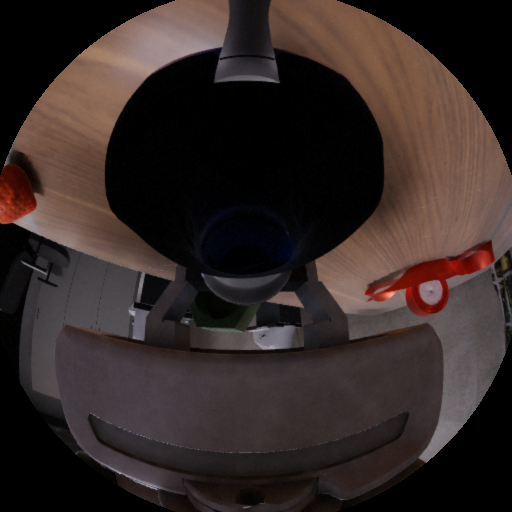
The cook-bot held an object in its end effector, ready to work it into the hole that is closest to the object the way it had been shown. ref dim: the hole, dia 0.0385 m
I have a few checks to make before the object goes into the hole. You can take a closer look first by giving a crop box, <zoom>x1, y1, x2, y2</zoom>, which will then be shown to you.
<zoom>110, 80, 410, 380</zoom>
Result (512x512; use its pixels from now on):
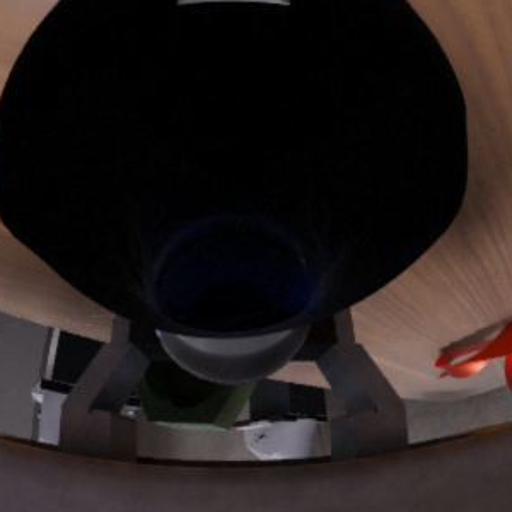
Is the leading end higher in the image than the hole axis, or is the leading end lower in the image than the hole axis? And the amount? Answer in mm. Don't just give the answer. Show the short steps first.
Leading end at (232, 336), hole at (182, 366)
Gap along the axis ≈ 21.8 mm
Pushed straight in, it lands at (241, 354)
Its miss has a component of 10.8 px toward the top of the picture
Scale that way ≈ 2.14 px/mm
Offset = 10.8 / 2.14 = 5.0 mm
=> Higher, 5.0 mm
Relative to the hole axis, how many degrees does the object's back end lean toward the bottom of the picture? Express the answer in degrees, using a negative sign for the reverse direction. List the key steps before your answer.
Leading end at (232, 336)
50 mm back along its center line: (232, 307)
If it were straight, that would be at (197, 261)
The difference has a component of 43.5 px toward the bottom of the picture
At about 3.75 px/mm, that's 43.5 / 3.75 = 11.6 mm
Its back end leans asin(11.6 / 50) = 13° that way, so its leading end points toward the top of the picture
=> 13
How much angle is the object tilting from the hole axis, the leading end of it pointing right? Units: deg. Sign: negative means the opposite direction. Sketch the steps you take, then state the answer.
Leading end at (232, 336)
50 mm back along its center line: (232, 307)
If it were straight, that would be at (197, 261)
The difference has a component of 36.3 px right
At about 4.23 px/mm, that's 36.3 / 4.23 = 8.6 mm
Its back end leans asin(8.6 / 50) = 10° that way, so its leading end points left
=> -10
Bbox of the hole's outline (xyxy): [144, 327, 223, 408]
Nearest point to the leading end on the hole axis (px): (165, 350)
